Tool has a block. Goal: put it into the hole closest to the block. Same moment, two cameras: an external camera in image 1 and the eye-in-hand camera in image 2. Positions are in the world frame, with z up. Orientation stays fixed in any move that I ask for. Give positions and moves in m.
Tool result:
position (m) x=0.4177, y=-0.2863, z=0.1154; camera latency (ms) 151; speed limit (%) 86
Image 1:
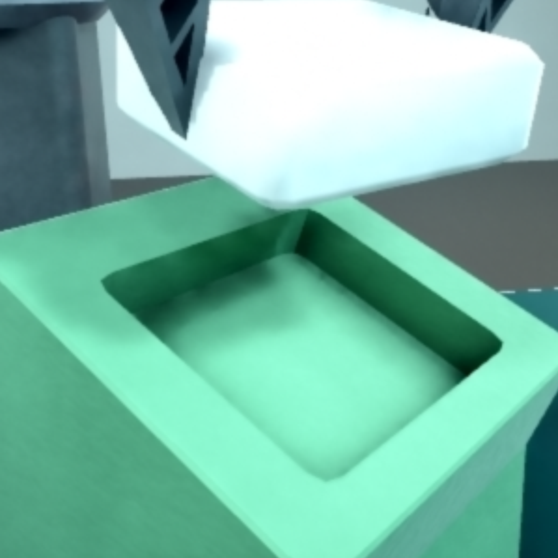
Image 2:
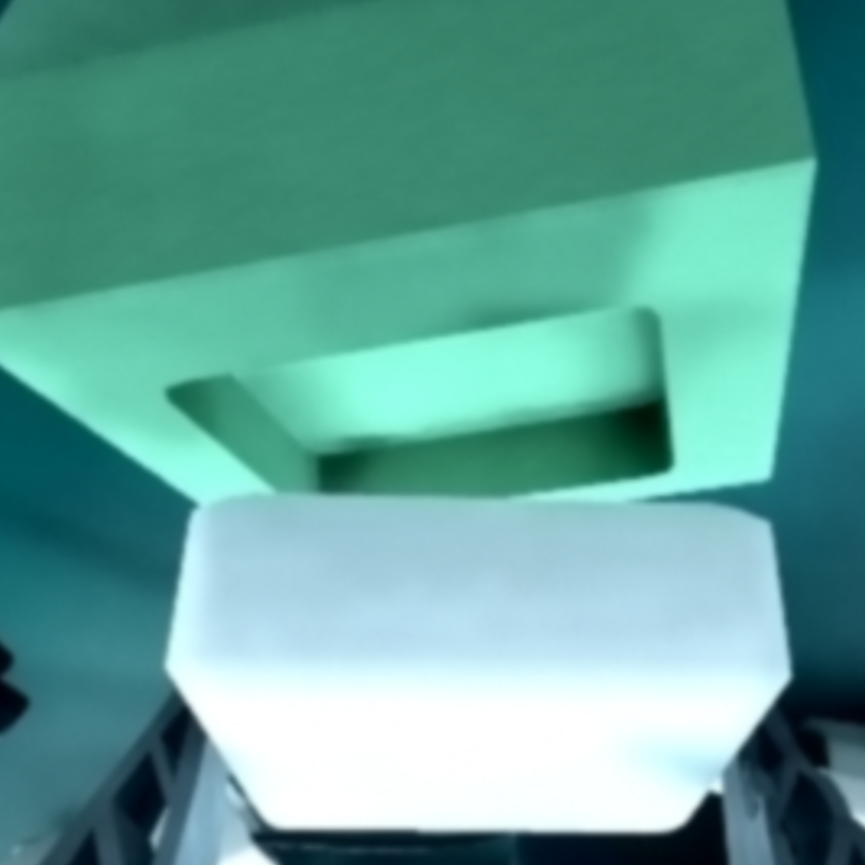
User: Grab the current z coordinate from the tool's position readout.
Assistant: 0.1154
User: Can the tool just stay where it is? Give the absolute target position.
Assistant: x=0.4177, y=-0.2863, z=0.1154
